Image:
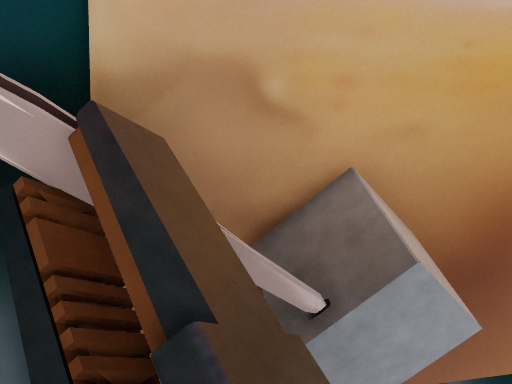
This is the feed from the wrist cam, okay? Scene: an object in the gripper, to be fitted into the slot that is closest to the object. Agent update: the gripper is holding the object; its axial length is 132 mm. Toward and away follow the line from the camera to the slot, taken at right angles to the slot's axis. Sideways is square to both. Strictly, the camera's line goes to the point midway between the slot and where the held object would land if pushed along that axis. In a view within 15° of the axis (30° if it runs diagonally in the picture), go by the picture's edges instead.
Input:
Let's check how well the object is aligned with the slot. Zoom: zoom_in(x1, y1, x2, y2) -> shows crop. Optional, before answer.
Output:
zoom_in(230, 230, 360, 360)
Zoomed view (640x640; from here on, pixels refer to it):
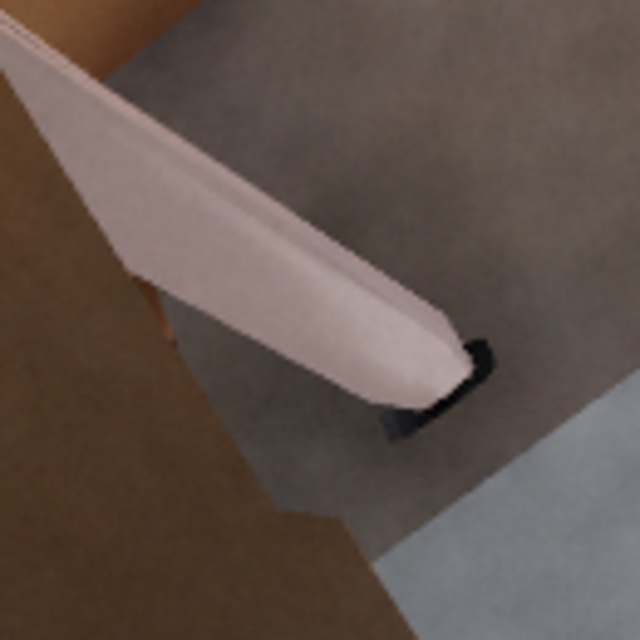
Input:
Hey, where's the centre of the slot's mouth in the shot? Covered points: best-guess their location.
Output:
(437, 389)
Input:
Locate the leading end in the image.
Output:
(440, 378)
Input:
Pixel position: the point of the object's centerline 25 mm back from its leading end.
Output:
(126, 187)
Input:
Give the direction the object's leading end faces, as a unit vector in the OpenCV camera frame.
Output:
[0.61, 0.46, 0.65]
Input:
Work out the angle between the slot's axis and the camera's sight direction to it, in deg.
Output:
42°
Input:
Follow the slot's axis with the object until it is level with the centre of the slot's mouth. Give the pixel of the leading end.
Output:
(480, 409)
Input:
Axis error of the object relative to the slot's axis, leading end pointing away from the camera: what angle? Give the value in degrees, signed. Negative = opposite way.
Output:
4
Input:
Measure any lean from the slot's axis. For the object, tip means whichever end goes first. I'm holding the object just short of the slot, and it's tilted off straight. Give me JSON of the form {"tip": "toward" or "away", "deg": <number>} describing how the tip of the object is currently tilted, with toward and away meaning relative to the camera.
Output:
{"tip": "away", "deg": 4}
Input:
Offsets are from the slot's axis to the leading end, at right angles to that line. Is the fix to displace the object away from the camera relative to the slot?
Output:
Yes
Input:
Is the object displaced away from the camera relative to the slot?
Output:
No
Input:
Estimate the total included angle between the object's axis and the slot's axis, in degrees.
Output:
6°
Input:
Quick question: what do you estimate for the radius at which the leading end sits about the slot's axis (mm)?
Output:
3.1 mm
